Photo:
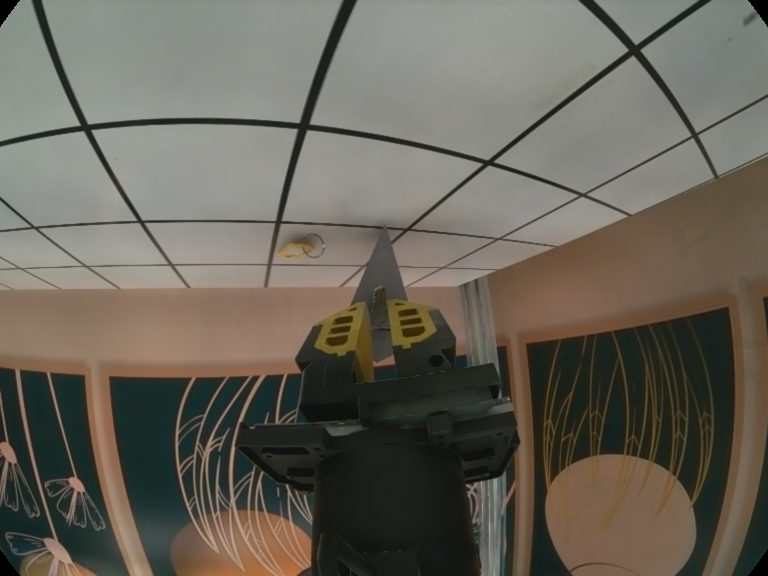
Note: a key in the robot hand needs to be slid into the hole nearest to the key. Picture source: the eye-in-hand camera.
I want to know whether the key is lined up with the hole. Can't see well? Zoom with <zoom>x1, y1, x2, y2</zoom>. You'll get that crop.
<zoom>330, 270, 440, 380</zoom>
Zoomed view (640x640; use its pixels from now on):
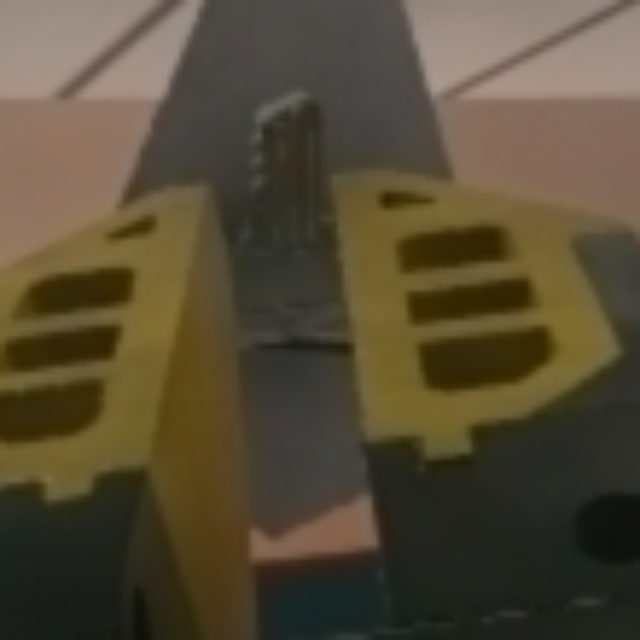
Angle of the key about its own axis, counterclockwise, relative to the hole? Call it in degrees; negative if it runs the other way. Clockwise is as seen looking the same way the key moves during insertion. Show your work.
Across its leading end, its midline runs from (200, 347) to (374, 317)
Matched to the hole, that would run from (199, 328) to (376, 336)
So it's rolled about 14° counterclockwise
Answer: 14
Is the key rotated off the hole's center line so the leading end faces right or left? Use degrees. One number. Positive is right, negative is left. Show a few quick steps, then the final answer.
Leading end at (287, 332)
50 mm back along its center line: (283, 111)
If it were straight, that would be at (294, 283)
The difference has a component of 10.9 px left
At about 11.24 px/mm, that's 10.9 / 11.24 = 1.0 mm
Its rear end leans asin(1.0 / 50) = 1° that way, so its leading end points right
Answer: 1
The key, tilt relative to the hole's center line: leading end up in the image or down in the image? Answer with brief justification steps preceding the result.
Leading end at (287, 332)
50 mm back along its center line: (283, 111)
If it were straight, that would be at (294, 283)
The difference has a component of 176.7 px up in the image
At about 11.1 px/mm, that's 176.7 / 11.1 = 15.9 mm
Its rear end leans asin(15.9 / 50) = 19° that way, so its leading end points down in the image
Answer: down
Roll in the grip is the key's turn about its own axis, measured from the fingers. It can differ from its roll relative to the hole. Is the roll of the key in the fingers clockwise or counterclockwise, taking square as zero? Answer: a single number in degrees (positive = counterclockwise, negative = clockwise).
5
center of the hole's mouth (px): (286, 332)
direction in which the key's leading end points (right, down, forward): [-0.01, 0.51, 0.86]
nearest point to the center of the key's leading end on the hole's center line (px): (287, 328)
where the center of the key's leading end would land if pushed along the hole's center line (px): (287, 336)
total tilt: 19°
